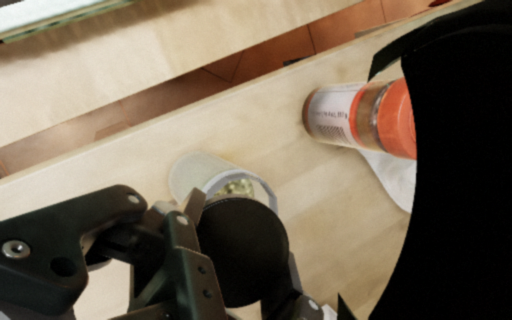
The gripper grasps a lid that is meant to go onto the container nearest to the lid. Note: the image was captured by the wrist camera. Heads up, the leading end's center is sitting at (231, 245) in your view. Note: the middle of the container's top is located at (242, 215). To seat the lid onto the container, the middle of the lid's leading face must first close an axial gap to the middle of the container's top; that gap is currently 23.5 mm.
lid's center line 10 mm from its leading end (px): (234, 252)
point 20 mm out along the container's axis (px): (257, 226)
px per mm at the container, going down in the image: 1.7
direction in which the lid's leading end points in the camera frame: [-0.21, -0.05, 0.98]
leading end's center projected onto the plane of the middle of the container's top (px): (217, 230)

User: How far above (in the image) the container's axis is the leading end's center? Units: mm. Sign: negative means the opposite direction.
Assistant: -6

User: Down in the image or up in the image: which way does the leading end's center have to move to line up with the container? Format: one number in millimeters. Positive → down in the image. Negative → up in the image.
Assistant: -6

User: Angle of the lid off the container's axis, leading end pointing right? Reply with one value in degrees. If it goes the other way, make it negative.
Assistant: +11.1

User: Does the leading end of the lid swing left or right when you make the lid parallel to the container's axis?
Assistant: left

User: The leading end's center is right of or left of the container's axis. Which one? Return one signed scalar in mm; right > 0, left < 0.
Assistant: -15

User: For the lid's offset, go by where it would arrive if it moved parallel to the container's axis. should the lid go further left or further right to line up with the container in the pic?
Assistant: further right
